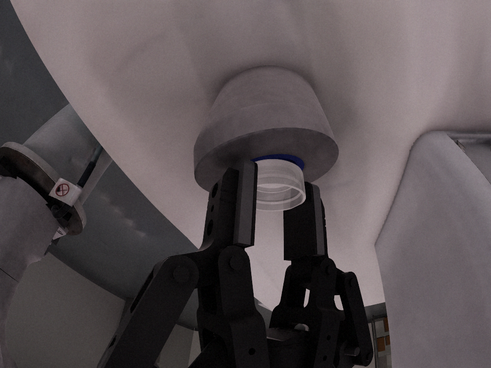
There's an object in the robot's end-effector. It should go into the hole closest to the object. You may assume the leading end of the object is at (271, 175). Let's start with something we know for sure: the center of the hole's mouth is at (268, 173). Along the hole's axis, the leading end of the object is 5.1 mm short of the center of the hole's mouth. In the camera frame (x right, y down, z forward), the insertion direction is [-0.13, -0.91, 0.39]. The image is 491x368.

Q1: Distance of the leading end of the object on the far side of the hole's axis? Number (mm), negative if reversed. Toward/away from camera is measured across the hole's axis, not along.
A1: -7.2

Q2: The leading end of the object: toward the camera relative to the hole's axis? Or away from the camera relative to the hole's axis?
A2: toward

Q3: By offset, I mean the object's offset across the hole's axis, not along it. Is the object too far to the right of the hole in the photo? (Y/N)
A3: Y

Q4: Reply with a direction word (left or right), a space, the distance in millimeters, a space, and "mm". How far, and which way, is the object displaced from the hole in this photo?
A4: right 1.4 mm

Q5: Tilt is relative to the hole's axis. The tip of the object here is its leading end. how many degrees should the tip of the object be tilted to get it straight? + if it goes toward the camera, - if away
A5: +6.5°

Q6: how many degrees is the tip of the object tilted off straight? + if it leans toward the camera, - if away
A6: -6.5°

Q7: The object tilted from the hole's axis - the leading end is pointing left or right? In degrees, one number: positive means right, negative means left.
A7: 9.1

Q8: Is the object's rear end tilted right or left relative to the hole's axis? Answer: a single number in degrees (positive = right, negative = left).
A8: -9.1

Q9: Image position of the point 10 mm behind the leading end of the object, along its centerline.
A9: (272, 193)

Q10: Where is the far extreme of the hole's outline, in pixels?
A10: (270, 183)

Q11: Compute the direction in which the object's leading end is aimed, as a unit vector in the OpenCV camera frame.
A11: [0.04, -0.89, 0.46]

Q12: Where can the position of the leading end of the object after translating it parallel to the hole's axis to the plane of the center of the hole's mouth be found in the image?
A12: (270, 166)

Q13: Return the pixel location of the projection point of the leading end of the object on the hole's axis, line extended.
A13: (270, 181)
